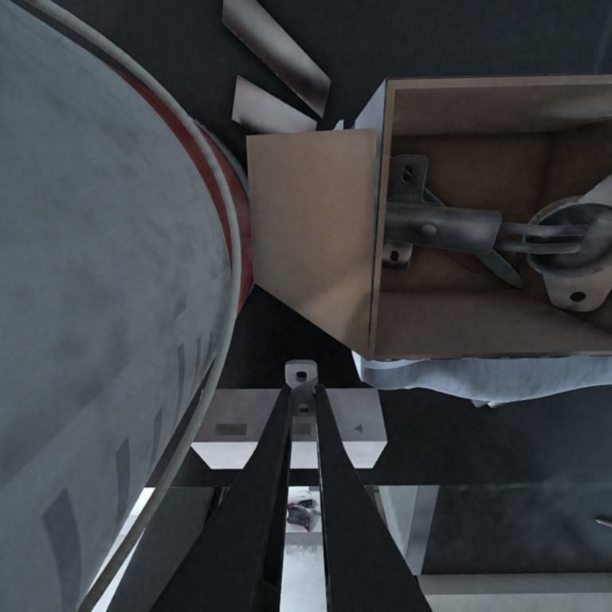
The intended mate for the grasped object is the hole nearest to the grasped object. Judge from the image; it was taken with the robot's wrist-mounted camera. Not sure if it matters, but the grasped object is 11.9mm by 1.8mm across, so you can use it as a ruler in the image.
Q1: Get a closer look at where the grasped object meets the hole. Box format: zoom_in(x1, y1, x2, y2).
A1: zoom_in(250, 320, 390, 460)
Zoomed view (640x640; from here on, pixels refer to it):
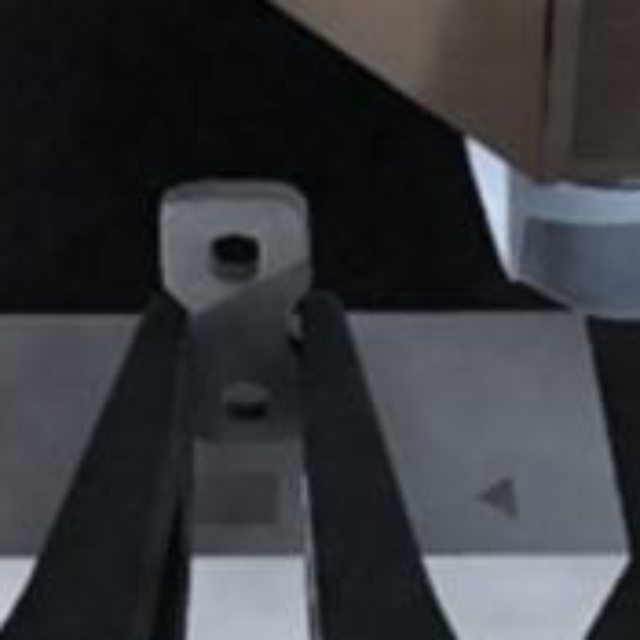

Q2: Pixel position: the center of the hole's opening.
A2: (206, 498)

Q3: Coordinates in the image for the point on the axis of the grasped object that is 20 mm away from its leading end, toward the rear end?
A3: (241, 324)

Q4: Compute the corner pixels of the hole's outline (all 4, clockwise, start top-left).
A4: (135, 473), (278, 472), (279, 525), (132, 525)

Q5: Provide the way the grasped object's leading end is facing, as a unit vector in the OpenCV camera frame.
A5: [0.03, 0.74, 0.68]

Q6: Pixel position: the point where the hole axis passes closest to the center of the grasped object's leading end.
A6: (198, 408)

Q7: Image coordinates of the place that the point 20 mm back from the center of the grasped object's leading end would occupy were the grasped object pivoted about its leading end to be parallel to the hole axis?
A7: (246, 338)

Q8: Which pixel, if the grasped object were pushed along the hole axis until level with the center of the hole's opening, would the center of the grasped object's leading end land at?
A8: (251, 524)

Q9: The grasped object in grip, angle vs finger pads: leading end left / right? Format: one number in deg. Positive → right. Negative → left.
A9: 0

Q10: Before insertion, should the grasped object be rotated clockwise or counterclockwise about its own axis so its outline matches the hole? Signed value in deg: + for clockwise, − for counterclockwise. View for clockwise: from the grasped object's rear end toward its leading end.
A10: -1

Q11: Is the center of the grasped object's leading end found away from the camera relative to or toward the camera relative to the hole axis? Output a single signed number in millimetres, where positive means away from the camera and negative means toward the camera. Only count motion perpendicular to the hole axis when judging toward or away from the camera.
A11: -3.1

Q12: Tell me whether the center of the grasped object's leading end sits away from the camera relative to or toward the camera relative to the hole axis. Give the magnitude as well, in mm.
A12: 3.1 mm toward

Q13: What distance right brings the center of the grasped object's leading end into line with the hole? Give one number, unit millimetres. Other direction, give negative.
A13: -4.7

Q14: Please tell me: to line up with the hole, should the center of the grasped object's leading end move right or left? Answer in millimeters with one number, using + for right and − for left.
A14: -4.7

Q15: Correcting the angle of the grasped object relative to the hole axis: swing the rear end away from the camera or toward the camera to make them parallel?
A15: toward
